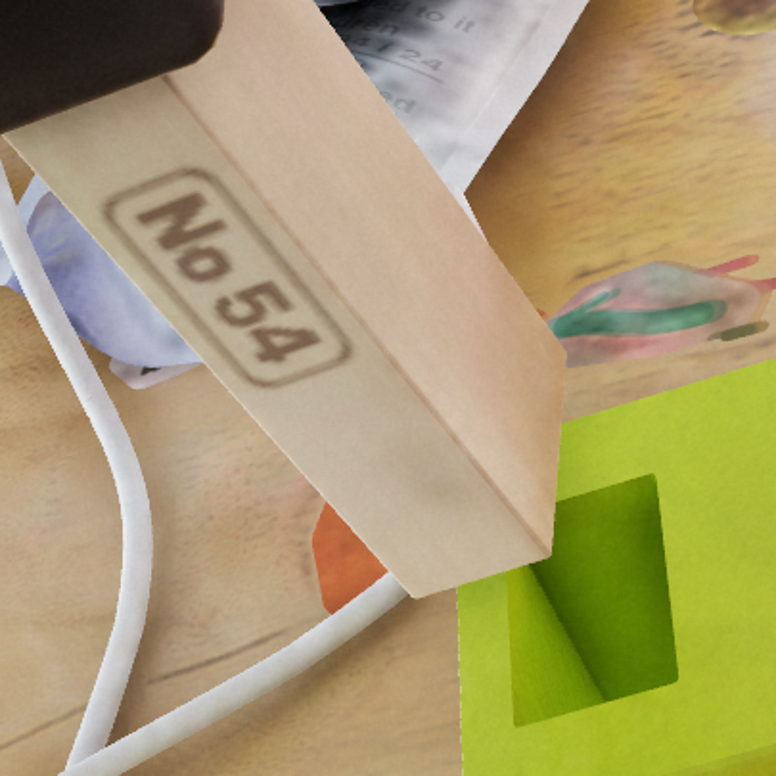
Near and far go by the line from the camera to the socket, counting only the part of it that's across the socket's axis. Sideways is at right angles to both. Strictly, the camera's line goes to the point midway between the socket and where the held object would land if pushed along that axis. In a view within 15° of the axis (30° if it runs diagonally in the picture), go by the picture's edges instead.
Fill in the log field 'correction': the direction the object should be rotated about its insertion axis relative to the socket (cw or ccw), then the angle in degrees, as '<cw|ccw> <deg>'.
ccw 7
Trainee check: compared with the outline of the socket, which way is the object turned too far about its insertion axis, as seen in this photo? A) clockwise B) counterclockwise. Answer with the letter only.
A
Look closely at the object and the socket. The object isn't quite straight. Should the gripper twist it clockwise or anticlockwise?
anticlockwise
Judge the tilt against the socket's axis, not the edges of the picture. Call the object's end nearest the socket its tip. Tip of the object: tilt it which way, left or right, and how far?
8° to the left
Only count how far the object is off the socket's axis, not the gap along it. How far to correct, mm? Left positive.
-2.2 mm
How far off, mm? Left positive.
2.2 mm
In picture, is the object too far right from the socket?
No
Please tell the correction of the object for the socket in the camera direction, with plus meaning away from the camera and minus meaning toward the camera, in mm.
-6.3 mm
